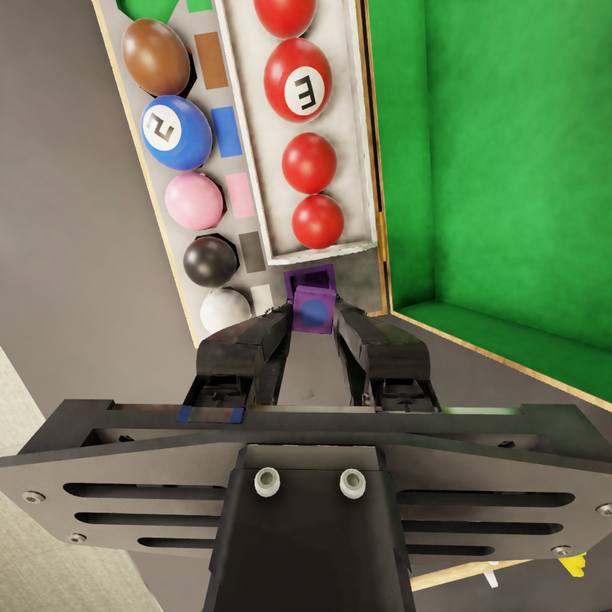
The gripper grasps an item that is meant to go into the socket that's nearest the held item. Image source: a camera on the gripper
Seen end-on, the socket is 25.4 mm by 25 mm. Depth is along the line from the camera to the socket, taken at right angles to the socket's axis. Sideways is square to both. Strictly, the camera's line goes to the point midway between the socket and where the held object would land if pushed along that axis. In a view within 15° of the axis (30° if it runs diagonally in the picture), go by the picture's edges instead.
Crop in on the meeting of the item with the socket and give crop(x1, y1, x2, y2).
crop(270, 260, 370, 360)
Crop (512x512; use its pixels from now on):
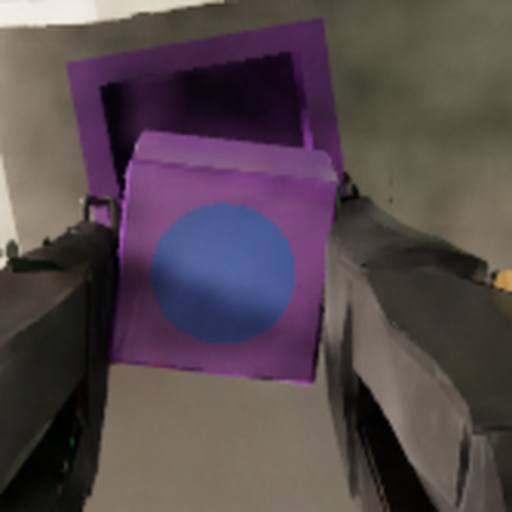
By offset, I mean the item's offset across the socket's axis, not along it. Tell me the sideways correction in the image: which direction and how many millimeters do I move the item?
Right, 1.8 mm
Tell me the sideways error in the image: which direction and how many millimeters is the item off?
Left, 1.8 mm
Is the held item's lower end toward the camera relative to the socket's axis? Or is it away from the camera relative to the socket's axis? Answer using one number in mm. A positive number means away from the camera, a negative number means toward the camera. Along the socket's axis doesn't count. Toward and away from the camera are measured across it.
4.4
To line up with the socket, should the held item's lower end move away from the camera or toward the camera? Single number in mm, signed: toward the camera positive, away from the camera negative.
4.4
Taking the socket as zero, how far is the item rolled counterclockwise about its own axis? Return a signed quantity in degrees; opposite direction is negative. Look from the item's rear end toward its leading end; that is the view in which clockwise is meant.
-15
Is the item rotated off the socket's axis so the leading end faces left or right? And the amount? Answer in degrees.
Right, 4 degrees
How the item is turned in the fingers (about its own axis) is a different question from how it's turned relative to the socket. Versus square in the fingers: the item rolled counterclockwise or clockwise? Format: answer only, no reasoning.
Clockwise
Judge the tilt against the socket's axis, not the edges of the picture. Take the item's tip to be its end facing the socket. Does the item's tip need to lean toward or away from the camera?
It needs to lean toward the camera.
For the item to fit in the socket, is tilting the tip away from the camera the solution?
No
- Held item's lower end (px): (224, 232)
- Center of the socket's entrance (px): (214, 165)
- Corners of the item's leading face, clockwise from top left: (141, 129), (329, 150), (305, 332), (122, 311)
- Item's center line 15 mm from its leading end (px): (223, 259)
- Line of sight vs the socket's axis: 15 degrees
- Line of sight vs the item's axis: 12 degrees
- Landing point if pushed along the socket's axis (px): (213, 202)
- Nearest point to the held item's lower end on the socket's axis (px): (225, 193)
